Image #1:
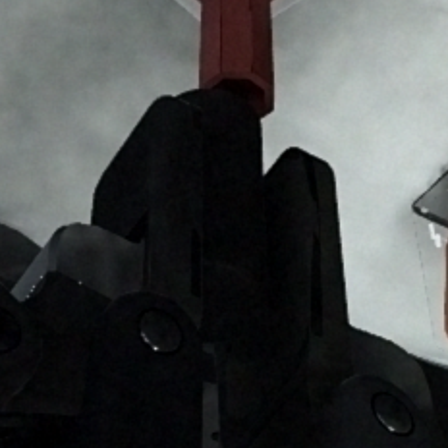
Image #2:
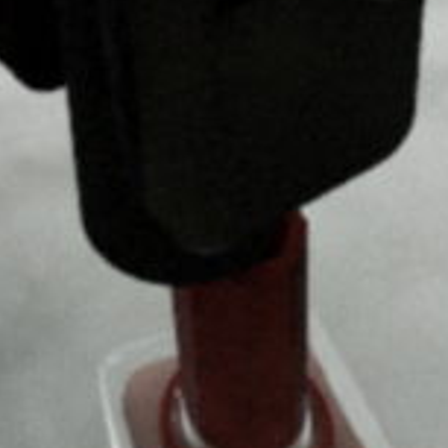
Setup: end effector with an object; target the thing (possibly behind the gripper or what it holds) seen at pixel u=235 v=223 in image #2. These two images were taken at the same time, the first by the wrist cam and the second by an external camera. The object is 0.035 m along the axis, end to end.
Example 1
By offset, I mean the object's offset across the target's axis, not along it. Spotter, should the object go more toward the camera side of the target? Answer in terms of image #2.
No

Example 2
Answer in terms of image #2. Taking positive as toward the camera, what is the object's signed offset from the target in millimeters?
+1.2 mm

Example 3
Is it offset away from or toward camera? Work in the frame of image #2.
Toward

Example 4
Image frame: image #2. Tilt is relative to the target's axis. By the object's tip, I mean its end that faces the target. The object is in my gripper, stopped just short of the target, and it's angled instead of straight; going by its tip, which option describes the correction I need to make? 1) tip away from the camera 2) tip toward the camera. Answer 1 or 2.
1

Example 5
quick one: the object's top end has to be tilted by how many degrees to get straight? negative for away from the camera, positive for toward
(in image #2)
+4°

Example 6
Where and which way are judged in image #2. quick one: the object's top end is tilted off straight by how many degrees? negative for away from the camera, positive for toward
-4°

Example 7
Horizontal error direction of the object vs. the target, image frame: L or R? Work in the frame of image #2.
L
